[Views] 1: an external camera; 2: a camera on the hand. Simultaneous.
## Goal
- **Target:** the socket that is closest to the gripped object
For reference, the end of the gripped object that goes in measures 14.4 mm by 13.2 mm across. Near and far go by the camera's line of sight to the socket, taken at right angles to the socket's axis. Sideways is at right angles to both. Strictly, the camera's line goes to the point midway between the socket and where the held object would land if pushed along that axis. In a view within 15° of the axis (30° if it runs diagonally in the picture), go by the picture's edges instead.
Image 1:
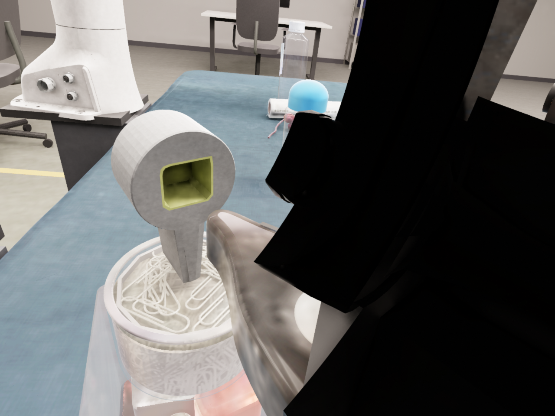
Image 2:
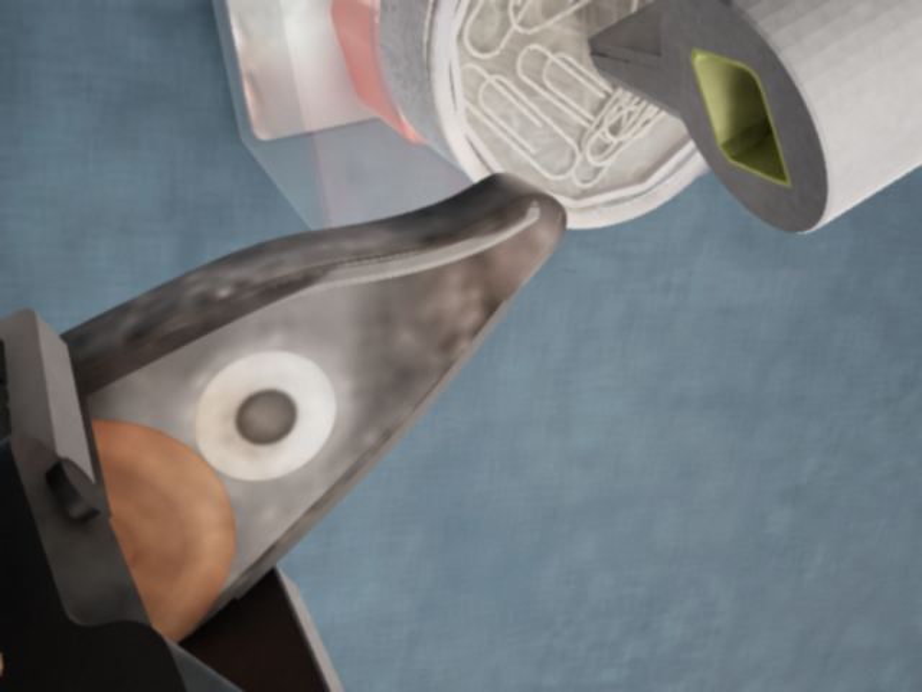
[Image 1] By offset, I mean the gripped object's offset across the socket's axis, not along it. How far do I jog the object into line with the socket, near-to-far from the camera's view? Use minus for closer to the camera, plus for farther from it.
+4 mm
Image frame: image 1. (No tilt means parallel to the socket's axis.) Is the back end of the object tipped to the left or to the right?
right
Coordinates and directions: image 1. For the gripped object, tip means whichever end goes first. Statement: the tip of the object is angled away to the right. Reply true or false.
false
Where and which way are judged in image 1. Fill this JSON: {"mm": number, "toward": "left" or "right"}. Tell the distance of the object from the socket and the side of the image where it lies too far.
{"mm": 4, "toward": "left"}
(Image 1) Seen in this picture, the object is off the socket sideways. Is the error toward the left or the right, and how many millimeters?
Toward the left, 4 mm
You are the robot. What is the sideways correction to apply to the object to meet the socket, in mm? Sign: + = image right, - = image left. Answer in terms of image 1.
+4 mm
